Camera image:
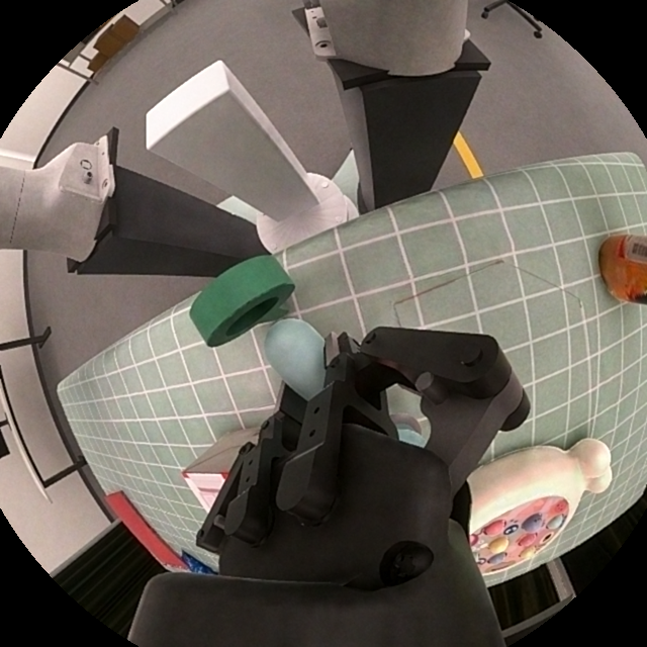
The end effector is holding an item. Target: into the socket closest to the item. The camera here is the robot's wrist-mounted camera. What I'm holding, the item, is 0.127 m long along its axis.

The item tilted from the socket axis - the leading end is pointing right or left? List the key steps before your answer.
Leading end at [273, 325]
30 mm back along its center line: [308, 366]
If it were straight, that would be at [304, 369]
The difference has a component of 4.9 px right
At about 1.8 px/mm, that's 4.9 / 1.8 = 2.7 mm
Its back end leans asin(2.7 / 30) = 5° that way, so its leading end points left
Final answer: Left

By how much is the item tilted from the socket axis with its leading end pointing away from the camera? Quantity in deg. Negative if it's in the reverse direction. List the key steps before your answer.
If it were straight, the item would be seen about 82° from end-on
It's seen about 78° from end-on
Its back end leans 82 - 78 = 4° toward the camera, so its leading end points away from the camera
Final answer: 4
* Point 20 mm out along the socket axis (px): [272, 345]
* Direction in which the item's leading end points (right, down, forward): [-0.67, -0.74, 0.09]
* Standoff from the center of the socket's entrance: 11.0 mm
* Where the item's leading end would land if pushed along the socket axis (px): [262, 310]
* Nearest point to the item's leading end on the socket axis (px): [263, 332]
